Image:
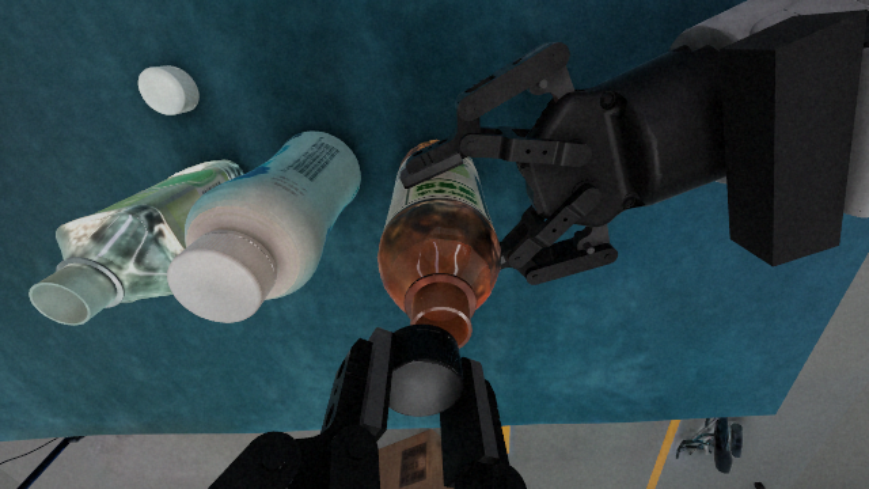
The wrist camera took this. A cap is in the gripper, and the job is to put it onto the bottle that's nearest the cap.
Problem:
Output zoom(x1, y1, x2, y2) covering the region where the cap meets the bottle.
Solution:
zoom(340, 260, 520, 440)
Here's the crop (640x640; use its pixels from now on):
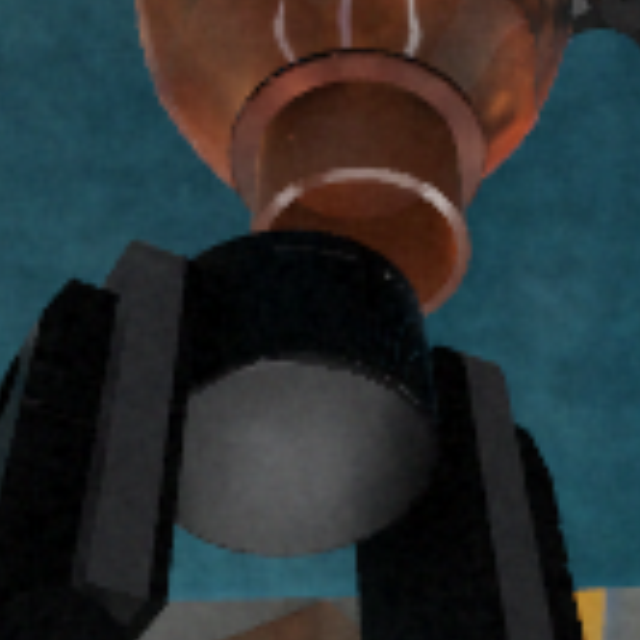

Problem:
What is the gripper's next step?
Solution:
Tilt the cap's rear end 3.6 degrees left, pivoting on its leading end. Move the cap 8.0 mm right and 3.5 mm toward the camera. Then slide it straight on.

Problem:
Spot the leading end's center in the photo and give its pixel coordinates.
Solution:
(286, 332)

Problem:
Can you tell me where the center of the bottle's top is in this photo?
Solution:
(359, 254)

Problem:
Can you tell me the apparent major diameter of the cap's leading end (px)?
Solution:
275 px

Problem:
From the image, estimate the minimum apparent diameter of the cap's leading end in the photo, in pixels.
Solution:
198 px

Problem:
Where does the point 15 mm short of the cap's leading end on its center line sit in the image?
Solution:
(290, 447)

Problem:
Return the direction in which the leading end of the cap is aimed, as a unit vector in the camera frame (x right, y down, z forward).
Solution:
[-0.06, -0.48, 0.87]

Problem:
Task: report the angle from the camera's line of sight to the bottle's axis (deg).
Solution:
43.4 degrees

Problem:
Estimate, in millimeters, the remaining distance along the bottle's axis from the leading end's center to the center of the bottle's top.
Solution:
8.5 mm

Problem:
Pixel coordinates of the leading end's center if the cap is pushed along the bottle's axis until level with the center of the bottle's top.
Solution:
(289, 276)

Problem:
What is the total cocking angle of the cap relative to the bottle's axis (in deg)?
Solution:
3.7 degrees
